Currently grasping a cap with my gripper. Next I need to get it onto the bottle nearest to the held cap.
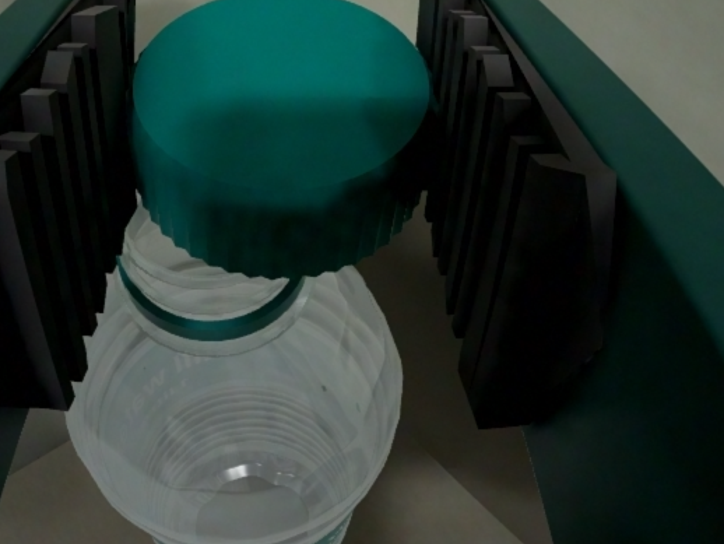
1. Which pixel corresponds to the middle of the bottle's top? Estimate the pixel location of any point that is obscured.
(206, 200)
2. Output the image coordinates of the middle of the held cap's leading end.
(280, 156)
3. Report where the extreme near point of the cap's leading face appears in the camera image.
(295, 280)
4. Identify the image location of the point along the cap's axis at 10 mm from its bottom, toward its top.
(281, 89)
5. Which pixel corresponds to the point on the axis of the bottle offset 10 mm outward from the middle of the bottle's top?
(200, 156)
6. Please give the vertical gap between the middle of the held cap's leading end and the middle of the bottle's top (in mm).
21.9
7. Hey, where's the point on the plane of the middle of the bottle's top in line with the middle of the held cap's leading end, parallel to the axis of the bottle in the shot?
(279, 259)
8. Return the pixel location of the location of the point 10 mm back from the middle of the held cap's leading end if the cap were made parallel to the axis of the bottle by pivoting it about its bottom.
(280, 93)
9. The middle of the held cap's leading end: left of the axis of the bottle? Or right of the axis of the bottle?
Right
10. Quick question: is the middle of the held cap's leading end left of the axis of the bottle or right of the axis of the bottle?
Right
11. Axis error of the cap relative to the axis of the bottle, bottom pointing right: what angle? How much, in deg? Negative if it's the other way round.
-1
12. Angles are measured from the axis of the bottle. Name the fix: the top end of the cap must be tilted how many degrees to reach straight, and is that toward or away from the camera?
3 degrees toward the camera
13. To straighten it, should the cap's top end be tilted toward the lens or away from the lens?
Toward the lens, 3 degrees.
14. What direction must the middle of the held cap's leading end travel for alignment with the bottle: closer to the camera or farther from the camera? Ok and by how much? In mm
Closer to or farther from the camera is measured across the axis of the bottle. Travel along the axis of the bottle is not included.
10.7 mm farther
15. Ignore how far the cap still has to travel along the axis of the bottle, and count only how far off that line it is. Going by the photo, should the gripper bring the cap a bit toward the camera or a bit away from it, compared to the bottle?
A bit away from the camera, 10.7 mm.
